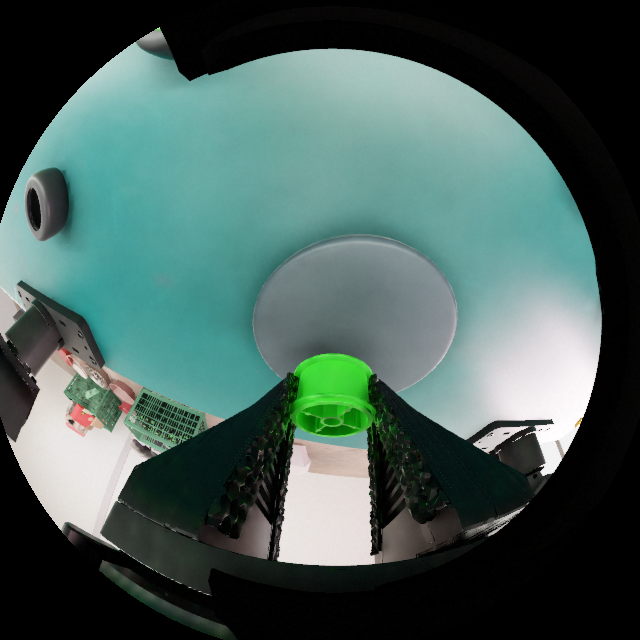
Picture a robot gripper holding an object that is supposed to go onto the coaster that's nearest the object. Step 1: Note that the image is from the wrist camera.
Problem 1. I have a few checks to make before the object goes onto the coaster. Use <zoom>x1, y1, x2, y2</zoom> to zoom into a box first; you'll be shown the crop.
<zoom>140, 160, 480, 500</zoom>
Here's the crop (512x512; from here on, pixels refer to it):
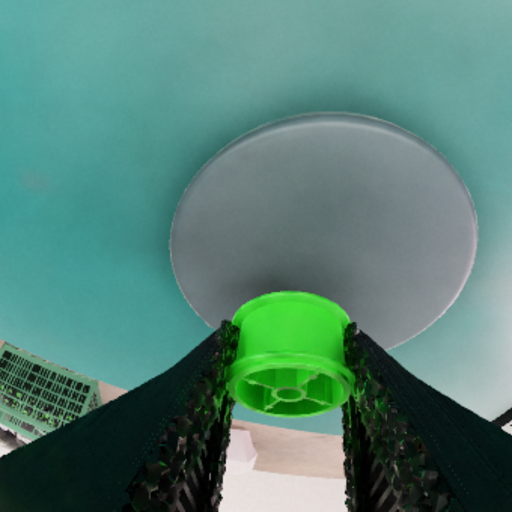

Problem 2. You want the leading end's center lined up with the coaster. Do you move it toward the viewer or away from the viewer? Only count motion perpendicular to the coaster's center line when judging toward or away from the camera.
Toward

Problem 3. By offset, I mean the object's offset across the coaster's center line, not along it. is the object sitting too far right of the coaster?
no

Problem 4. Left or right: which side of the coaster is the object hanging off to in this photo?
left
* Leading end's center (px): (291, 327)
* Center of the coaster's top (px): (327, 281)
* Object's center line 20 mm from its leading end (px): (289, 388)
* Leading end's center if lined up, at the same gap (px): (331, 319)
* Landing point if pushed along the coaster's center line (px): (292, 289)
